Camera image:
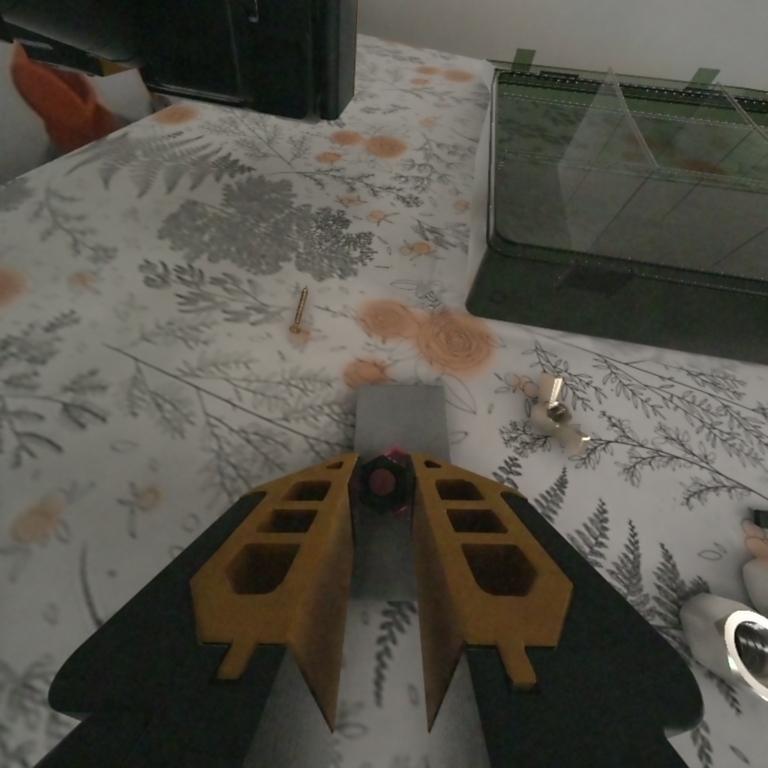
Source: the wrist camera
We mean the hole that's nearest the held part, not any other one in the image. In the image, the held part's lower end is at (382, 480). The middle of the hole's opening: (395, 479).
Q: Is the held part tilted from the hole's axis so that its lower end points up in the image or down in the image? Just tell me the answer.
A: Up

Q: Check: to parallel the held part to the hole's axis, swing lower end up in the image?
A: No

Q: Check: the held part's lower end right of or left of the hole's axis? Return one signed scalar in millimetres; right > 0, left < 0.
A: -5.5

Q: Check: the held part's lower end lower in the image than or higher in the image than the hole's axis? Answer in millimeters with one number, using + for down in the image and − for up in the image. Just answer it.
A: 1.0

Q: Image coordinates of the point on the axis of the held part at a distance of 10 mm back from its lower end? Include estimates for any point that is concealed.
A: (381, 483)

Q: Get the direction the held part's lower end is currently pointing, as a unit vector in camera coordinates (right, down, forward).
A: [0.01, 0.26, 0.96]

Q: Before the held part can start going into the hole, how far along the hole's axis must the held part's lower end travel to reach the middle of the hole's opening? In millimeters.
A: Hard to tell when looking along the axis: roughly 0 to 10 mm. A look from the side would settle it.

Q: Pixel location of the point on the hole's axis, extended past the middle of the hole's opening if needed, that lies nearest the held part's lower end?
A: (396, 478)

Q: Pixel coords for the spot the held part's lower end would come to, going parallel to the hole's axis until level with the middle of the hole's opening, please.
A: (382, 481)
